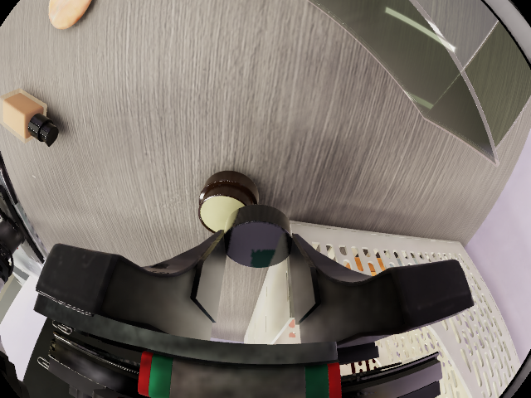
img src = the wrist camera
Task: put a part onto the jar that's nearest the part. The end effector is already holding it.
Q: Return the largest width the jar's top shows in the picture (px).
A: 56 px
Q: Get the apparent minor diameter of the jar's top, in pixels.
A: 42 px
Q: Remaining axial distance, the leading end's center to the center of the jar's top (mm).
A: 8.6 mm
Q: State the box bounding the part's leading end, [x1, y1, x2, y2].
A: [225, 204, 291, 251]
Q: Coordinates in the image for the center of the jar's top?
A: (224, 217)
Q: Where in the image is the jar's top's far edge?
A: (223, 236)
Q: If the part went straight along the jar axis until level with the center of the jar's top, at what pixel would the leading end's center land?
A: (258, 221)
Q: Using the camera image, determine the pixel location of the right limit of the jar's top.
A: (252, 222)
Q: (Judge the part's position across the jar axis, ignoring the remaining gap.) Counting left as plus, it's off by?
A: -24.3 mm
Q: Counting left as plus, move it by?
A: 24.3 mm
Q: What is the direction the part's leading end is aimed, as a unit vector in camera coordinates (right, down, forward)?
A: [0.00, -0.59, 0.81]
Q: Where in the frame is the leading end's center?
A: (258, 230)
